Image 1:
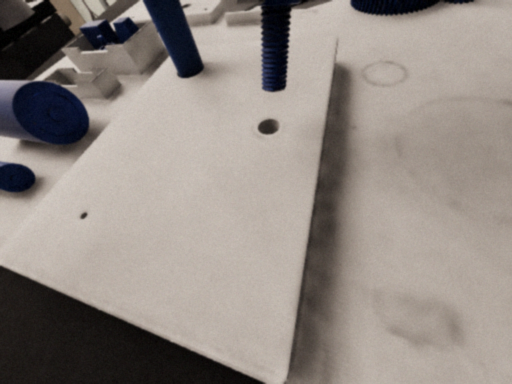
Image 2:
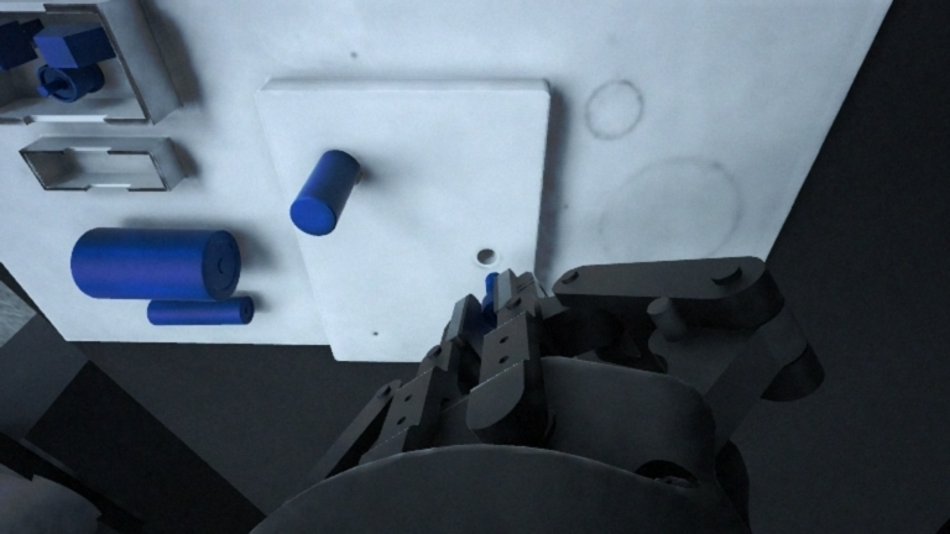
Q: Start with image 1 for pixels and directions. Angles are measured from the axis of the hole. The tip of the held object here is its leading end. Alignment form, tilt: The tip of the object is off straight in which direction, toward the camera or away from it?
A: The tip is off straight by 13° toward the camera.

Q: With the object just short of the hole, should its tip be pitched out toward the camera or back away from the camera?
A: Back away from the camera

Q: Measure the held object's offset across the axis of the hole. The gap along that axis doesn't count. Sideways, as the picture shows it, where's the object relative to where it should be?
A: Too far right

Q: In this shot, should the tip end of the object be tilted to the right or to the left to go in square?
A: It should be tilted to the right.

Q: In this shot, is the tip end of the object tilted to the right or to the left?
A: It's tilted to the left.
